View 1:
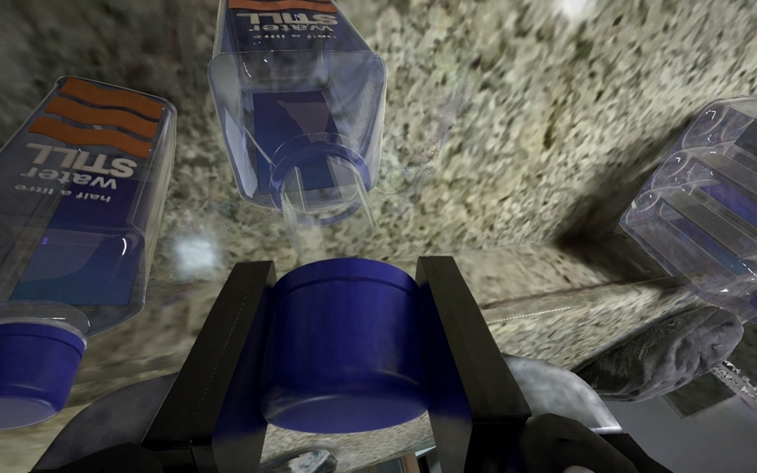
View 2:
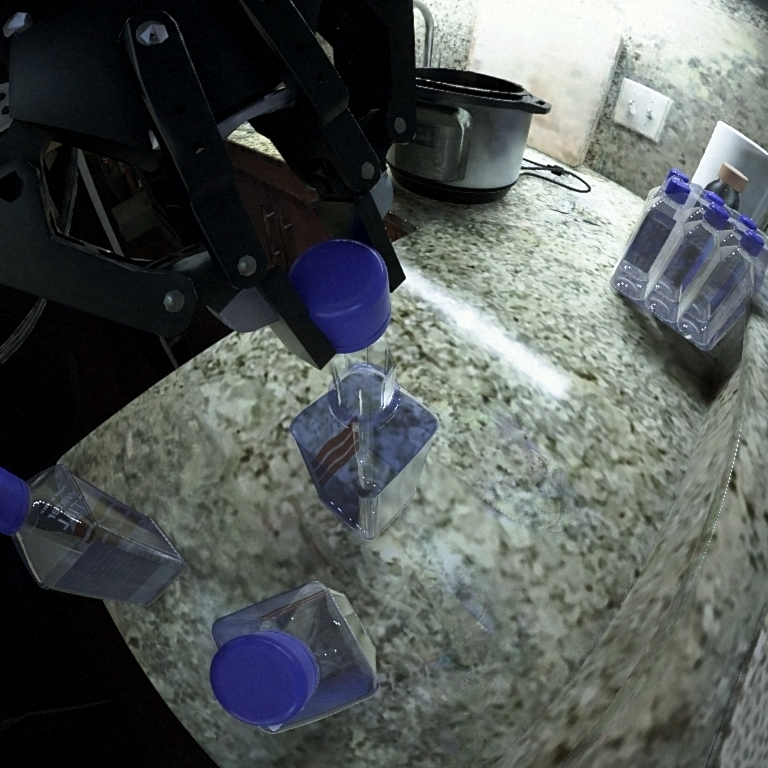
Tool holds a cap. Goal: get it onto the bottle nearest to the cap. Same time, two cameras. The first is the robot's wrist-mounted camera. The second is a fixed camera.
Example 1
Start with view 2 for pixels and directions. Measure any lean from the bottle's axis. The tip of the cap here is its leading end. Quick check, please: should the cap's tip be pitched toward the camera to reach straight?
Yes

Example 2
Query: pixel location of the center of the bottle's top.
[363, 362]

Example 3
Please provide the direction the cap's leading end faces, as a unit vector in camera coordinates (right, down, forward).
[0.06, 0.38, 0.92]

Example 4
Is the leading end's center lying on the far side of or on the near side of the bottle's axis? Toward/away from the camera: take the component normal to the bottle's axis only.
Far side

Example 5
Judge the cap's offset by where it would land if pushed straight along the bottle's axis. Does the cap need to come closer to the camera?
Yes.

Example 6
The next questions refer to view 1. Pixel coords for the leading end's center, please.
[346, 302]

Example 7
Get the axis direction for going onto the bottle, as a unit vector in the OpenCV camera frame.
[-0.28, -0.70, 0.66]

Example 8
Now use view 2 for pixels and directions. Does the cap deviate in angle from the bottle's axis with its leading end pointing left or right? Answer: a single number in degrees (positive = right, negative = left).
6

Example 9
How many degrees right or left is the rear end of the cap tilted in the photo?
6° left.

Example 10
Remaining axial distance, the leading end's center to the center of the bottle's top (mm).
26.0 mm

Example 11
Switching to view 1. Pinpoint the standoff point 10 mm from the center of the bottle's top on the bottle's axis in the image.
[342, 261]

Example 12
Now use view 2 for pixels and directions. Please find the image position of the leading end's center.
[345, 312]

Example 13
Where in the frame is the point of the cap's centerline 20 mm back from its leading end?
[335, 276]

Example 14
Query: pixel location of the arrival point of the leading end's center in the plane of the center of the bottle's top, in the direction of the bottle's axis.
[348, 358]

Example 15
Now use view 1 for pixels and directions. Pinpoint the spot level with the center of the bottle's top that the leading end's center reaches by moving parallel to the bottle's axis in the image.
[325, 221]

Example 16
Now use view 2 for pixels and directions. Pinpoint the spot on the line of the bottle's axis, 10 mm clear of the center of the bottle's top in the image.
[363, 346]

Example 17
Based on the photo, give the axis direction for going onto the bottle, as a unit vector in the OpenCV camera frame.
[-0.03, 0.55, 0.83]

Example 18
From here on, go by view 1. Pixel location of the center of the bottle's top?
[335, 234]

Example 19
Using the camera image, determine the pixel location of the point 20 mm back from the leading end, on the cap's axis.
[347, 402]

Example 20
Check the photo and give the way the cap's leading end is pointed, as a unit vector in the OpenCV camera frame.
[-0.07, -0.76, 0.65]
